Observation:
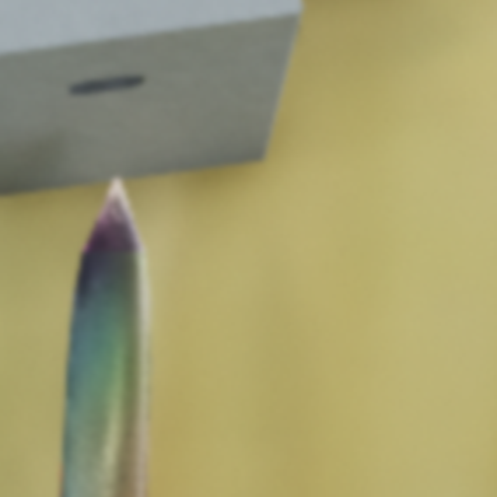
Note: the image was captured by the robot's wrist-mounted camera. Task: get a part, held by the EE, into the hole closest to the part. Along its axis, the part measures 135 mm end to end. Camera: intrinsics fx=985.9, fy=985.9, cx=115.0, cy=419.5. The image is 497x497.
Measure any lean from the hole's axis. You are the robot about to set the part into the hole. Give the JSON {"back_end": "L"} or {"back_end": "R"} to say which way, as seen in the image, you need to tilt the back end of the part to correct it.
{"back_end": "R"}
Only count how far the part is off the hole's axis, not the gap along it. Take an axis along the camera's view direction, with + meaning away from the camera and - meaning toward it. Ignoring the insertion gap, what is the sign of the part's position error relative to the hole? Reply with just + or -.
-
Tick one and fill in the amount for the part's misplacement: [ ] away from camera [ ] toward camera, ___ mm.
Toward camera, 4.0 mm
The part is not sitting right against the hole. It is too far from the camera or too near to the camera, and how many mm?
Too near to the camera, by 4.0 mm.
